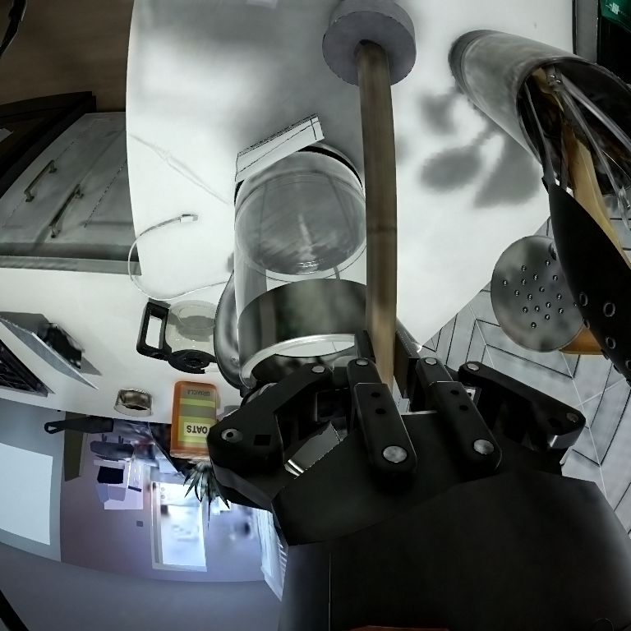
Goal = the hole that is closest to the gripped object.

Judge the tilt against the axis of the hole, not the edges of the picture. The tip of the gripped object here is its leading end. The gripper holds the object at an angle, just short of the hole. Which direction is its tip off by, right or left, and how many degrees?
Left, 11 degrees
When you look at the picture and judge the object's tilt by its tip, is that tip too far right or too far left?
The tip is too far left.
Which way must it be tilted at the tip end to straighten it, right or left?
right
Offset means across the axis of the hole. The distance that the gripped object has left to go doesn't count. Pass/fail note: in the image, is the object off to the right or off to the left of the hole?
Off to the right
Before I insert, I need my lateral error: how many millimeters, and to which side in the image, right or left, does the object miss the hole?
1.9 mm, right
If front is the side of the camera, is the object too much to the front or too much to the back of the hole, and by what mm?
Too much to the front, 2.6 mm.
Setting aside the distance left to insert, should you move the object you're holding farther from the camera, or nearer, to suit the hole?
Farther
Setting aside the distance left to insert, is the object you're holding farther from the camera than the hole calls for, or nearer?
Nearer
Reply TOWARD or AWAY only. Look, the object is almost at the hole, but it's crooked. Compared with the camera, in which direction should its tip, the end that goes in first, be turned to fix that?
AWAY
